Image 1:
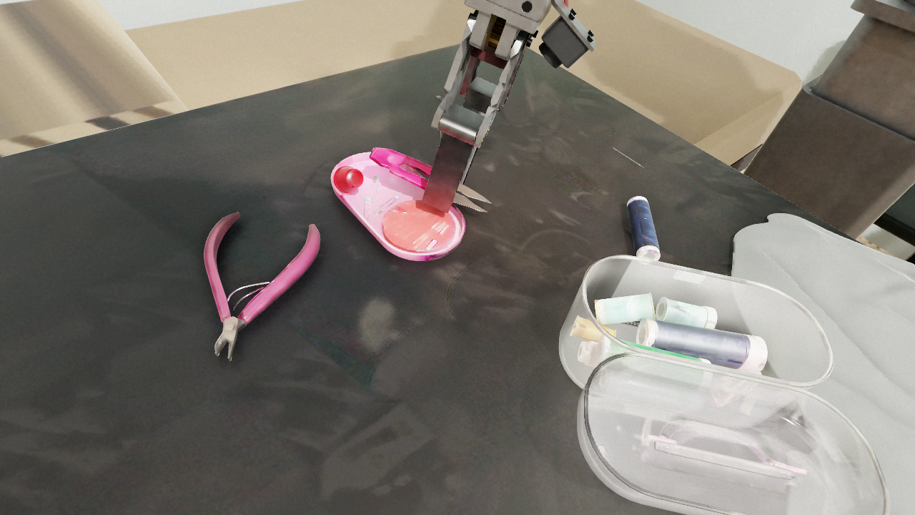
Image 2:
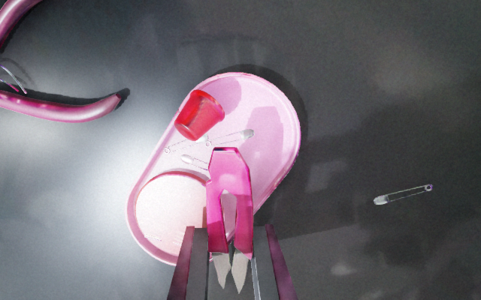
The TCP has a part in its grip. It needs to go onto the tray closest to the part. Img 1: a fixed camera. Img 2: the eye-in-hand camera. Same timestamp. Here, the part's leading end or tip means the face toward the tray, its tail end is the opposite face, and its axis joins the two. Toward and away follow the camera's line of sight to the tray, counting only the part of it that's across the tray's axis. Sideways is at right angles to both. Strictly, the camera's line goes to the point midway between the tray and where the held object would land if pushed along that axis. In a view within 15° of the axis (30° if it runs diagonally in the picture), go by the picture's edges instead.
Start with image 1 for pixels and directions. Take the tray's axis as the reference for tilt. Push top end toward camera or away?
away

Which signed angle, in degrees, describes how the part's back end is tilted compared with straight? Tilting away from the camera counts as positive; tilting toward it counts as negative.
-7°

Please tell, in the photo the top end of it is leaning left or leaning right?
right

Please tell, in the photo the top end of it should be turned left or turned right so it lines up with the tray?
left

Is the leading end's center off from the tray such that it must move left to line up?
yes

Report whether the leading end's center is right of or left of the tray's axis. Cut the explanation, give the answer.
right

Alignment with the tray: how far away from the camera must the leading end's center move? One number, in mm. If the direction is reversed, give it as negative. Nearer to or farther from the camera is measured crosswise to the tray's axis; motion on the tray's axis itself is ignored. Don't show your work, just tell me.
-9.0

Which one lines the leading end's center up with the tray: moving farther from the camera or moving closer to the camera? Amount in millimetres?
9.0 mm closer
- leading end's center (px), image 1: (430, 180)
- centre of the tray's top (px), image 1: (396, 198)
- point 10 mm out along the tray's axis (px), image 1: (396, 188)
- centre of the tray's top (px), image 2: (205, 180)
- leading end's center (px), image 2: (231, 228)
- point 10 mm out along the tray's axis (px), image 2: (200, 188)
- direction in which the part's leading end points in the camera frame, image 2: [0.18, -0.47, 0.87]
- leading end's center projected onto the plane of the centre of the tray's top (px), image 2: (234, 217)
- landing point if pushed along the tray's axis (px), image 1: (429, 192)
